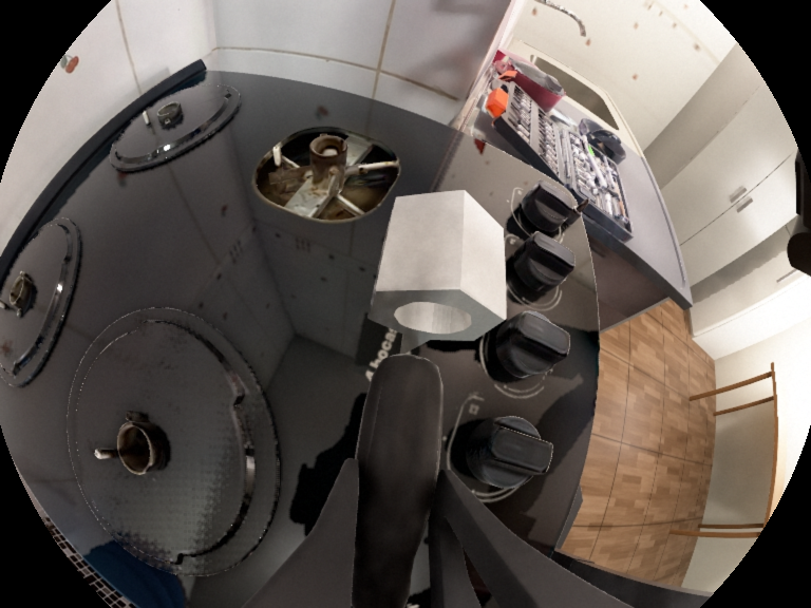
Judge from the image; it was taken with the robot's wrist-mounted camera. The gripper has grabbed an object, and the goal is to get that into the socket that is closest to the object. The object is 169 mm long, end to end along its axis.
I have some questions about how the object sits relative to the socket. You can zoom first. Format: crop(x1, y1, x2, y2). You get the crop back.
crop(190, 208, 590, 608)
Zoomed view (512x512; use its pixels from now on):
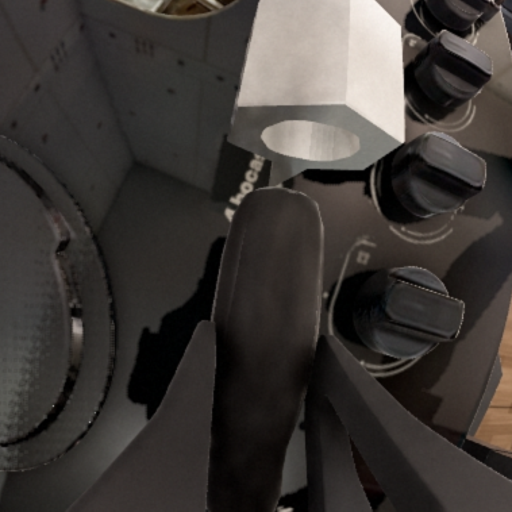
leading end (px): (281, 195)
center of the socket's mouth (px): (310, 143)
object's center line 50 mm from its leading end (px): (256, 381)
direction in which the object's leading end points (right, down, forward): [0.12, -0.85, 0.51]
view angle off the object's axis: 70.5 deg
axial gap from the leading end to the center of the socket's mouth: 16 mm
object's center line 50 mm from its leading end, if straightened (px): (253, 377)
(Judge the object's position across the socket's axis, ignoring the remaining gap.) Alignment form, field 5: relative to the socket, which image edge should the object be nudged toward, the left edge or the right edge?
Right edge
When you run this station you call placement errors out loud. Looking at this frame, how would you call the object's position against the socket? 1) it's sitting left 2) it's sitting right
1
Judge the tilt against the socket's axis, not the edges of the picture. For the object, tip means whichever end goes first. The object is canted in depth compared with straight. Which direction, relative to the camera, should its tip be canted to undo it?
Toward the camera
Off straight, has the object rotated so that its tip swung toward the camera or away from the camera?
Away from the camera
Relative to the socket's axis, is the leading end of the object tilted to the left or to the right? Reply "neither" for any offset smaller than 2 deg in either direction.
neither
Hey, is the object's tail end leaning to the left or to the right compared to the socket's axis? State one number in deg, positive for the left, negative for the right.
-1.2
